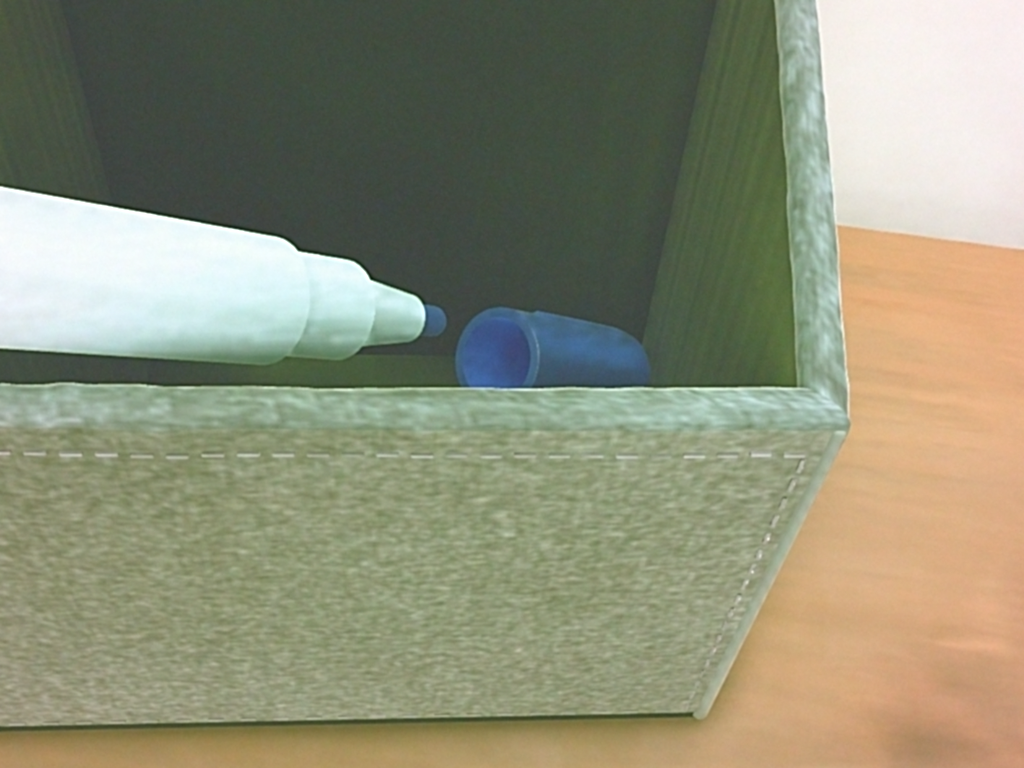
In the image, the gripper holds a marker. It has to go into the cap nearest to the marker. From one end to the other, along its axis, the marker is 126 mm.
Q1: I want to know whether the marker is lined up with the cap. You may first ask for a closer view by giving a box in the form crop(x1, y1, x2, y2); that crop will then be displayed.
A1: crop(250, 120, 650, 520)
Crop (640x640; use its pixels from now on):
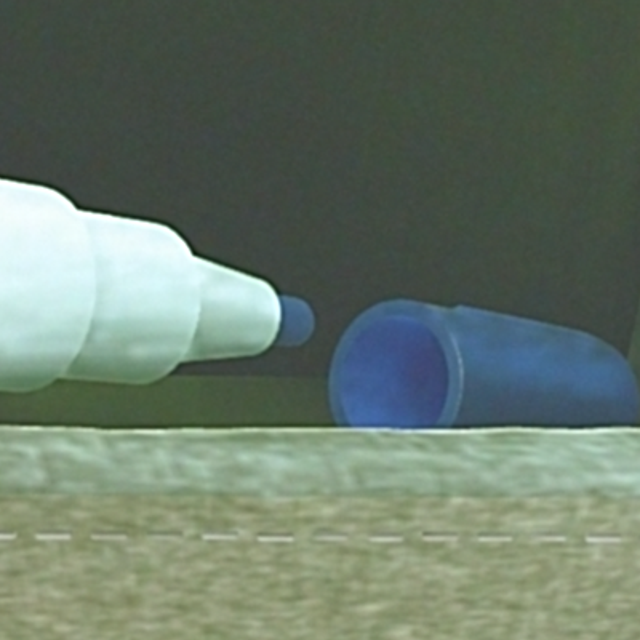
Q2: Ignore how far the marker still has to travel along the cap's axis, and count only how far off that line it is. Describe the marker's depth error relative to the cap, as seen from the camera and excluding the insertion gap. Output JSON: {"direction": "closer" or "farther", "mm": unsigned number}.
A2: {"direction": "closer", "mm": 4}
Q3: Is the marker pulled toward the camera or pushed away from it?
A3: pulled
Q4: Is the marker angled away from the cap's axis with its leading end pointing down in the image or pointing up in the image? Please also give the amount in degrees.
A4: 1.0 degrees up
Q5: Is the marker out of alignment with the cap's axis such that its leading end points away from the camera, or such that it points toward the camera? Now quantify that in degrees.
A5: 2.8 degrees toward
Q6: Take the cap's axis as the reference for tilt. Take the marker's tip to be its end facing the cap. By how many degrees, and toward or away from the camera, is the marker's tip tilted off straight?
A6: 2.8 degrees, toward the camera.
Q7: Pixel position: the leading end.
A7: (301, 323)
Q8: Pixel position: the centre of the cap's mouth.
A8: (393, 382)
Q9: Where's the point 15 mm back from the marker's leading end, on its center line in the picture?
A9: (170, 307)
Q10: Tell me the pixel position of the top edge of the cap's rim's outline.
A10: (402, 315)
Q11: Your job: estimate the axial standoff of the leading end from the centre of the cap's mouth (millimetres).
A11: 19
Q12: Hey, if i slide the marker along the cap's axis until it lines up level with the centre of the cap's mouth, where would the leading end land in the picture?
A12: (431, 343)
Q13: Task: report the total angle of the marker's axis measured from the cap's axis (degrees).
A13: 3.0
